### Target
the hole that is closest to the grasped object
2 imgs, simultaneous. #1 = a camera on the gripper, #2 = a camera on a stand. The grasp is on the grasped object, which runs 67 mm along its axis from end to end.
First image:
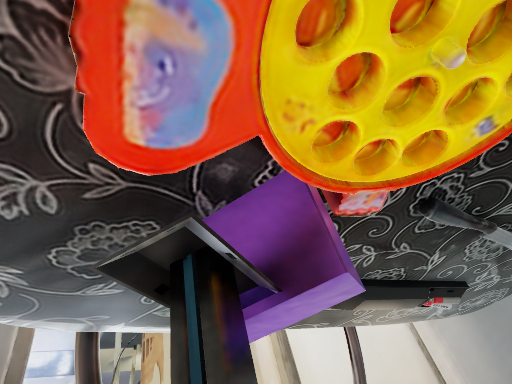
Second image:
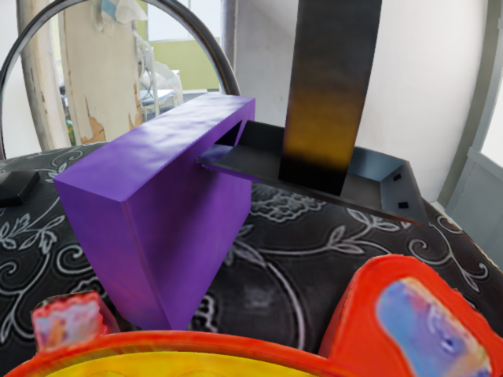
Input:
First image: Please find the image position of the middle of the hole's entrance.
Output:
[240, 300]
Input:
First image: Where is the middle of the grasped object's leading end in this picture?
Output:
[241, 300]
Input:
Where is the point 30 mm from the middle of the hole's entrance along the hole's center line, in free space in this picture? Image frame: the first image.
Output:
[199, 280]
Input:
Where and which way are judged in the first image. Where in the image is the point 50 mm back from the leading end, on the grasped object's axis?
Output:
[171, 253]
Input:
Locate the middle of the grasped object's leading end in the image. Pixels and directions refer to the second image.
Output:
[225, 146]
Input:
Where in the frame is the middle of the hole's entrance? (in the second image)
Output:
[223, 147]
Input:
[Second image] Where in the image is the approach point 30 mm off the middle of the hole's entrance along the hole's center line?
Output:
[305, 161]
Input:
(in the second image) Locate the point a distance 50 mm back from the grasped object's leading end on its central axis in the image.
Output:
[367, 183]
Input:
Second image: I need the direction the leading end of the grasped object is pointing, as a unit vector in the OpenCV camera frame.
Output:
[-0.93, -0.27, 0.27]
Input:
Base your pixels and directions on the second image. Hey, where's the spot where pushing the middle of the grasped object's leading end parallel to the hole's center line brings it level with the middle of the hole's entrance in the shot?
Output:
[221, 145]
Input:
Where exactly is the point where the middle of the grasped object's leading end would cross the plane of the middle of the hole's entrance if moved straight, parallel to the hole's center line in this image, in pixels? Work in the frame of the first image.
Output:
[242, 301]
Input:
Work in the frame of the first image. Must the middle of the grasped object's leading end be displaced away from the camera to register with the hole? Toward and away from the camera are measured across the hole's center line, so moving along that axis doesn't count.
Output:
Yes
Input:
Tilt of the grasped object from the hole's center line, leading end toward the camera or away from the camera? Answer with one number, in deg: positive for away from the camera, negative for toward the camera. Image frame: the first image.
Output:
1.2
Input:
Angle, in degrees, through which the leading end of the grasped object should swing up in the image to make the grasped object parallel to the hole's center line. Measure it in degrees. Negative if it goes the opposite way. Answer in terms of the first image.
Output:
4.5
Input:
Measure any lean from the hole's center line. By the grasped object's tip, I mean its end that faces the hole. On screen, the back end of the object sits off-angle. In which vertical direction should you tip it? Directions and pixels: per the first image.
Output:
Down
